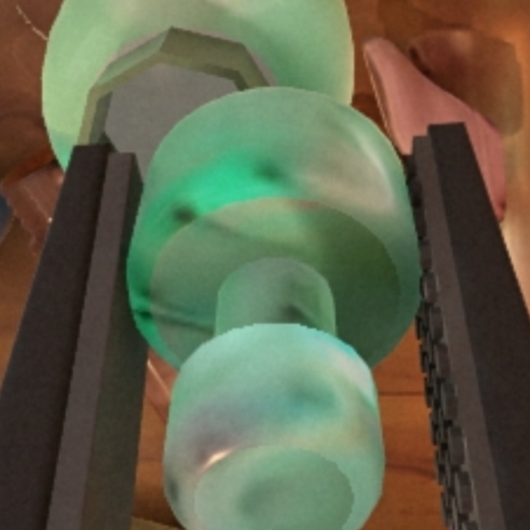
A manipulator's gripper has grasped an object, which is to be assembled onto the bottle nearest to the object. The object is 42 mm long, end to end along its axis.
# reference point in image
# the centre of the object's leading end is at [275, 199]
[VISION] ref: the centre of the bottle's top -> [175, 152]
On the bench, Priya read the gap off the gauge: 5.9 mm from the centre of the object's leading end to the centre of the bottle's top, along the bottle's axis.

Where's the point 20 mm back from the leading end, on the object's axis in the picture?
[275, 313]
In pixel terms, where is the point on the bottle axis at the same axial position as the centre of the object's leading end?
[170, 169]
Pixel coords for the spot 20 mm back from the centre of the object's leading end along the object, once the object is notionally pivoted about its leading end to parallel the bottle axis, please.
[273, 277]
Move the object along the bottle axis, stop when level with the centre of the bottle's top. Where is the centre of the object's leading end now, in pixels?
[276, 181]
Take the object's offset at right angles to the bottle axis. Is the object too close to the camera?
No.
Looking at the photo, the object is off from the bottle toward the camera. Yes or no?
No
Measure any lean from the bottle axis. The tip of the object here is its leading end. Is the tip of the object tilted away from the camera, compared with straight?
No
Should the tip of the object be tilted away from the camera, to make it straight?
Yes
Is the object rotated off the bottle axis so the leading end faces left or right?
left
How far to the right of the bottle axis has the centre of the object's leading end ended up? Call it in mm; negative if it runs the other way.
+14
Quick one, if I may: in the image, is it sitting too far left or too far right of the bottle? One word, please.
right
